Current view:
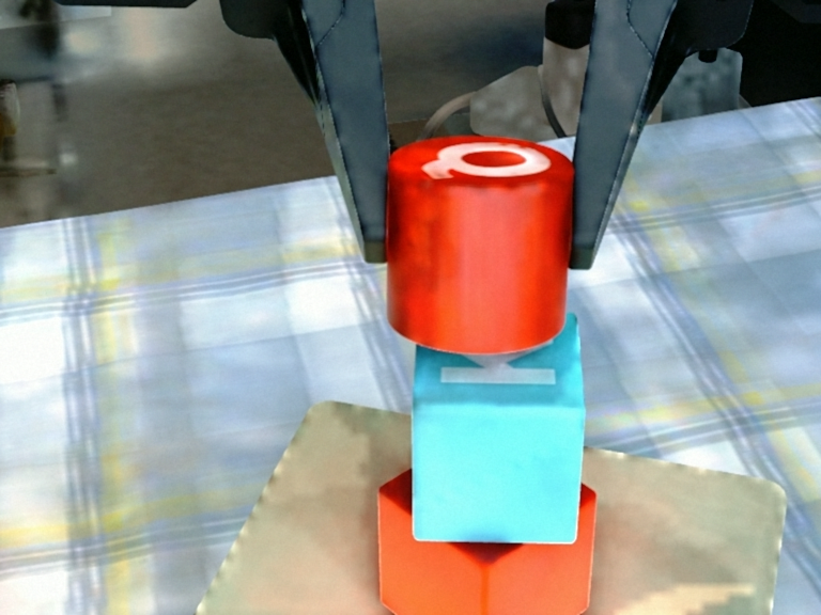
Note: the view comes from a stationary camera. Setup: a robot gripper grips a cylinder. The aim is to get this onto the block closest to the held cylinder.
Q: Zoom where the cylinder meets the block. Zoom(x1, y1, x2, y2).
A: zoom(280, 110, 710, 540)
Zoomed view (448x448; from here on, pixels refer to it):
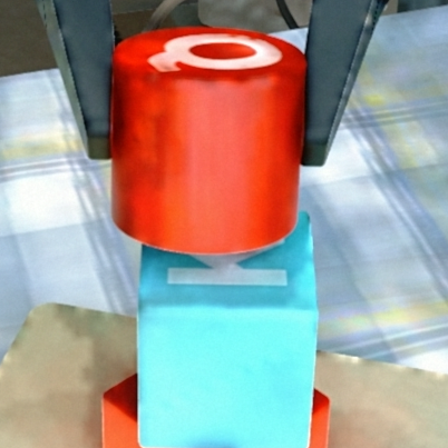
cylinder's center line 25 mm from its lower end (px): (208, 72)
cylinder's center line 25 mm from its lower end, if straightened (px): (206, 87)
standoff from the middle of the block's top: 8 mm
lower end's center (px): (203, 218)
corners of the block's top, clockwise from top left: (142, 205), (310, 208), (319, 314), (136, 311)
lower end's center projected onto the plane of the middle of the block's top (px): (202, 257)
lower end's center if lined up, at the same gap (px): (228, 218)
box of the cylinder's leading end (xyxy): [111, 184, 296, 256]
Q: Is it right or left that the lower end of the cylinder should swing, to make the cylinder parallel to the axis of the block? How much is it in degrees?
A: right, 0.8 degrees
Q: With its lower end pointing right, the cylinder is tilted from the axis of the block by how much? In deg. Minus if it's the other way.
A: -0.8
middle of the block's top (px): (227, 257)
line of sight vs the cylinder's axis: 67.5 degrees
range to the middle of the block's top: 26.8 cm
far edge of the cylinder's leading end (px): (204, 184)
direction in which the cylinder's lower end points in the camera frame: [-0.02, 0.93, 0.38]
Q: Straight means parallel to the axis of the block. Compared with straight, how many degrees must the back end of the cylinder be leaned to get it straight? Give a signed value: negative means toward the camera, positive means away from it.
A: -12.9°
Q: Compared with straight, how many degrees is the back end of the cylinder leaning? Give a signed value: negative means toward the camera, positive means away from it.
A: +12.9°
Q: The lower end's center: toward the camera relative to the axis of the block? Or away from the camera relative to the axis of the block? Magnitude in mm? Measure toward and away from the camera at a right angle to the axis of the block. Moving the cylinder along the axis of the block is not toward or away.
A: 0 mm
